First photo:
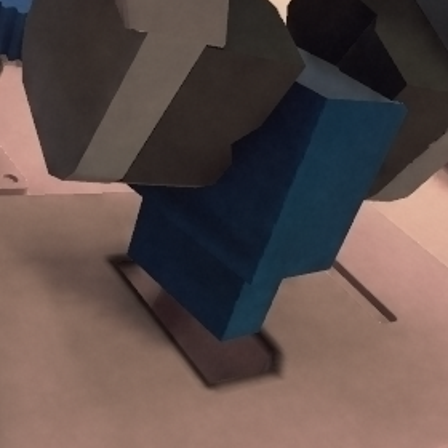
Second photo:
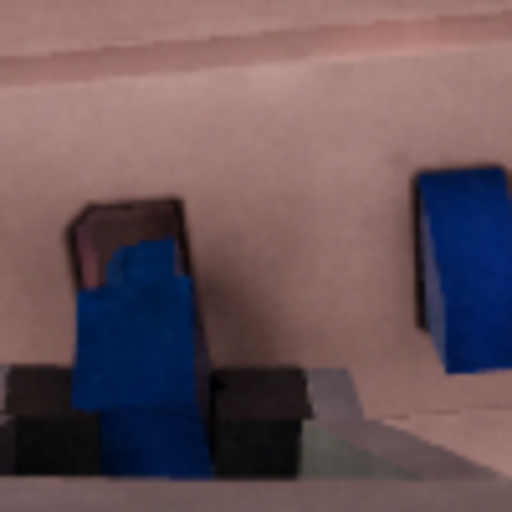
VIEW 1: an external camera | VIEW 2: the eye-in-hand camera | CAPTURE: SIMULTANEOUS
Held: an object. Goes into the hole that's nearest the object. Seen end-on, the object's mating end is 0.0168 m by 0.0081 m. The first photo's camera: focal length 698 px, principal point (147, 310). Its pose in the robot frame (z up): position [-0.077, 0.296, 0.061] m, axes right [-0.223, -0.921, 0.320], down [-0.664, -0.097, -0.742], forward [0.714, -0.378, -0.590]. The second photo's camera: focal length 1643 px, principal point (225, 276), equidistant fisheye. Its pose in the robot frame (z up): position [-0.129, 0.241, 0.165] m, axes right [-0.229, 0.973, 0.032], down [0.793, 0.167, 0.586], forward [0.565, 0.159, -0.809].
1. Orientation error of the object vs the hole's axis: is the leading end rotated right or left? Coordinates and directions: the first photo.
right
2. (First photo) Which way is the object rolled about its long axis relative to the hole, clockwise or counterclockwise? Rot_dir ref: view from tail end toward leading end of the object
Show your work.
Across its leading end, its midline runs from (152, 250) to (247, 335)
Matched to the hole, that would run from (155, 250) to (244, 336)
So it's rolled about 3° counterclockwise
Final answer: counterclockwise
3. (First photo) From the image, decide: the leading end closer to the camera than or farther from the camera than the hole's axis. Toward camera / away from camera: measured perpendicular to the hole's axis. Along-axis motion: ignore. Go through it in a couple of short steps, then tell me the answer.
The first photo: leading end at (197, 290), hole at (199, 311)
The second photo: leading end at (153, 298), hole at (133, 282)
Let g be the gap along the axis, d the offset away from the first photo's camera, and s the offset to the right in the first photo
s ≈ -1.3 mm
In the first photo it looks 2.0 mm out along the axis: 0.82 g + 0.57 d + 0.01 s = 2.0
In the second photo it looks 2.2 mm across the axis (right is positive): -0.68 d - 0.74 s = 2.2
Solving: g = 3.7 mm, d = -1.8 mm
Final answer: closer
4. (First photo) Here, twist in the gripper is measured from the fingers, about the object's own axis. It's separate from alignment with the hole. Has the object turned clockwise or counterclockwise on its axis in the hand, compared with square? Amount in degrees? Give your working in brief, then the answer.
Across its leading end, its midline runs from (152, 250) to (247, 335)
Square in the fingers, that would run from (163, 249) to (235, 337)
So it's rolled about 11° counterclockwise
Final answer: 11° counterclockwise
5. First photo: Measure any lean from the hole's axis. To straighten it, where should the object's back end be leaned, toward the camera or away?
It should be leaned toward the camera.
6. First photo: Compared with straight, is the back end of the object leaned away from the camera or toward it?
Away from the camera
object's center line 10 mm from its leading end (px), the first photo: (227, 210)
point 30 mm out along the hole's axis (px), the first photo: (321, 63)
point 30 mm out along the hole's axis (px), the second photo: (130, 462)
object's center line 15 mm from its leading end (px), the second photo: (153, 395)
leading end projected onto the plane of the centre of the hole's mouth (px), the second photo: (153, 279)
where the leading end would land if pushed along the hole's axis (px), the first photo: (185, 314)
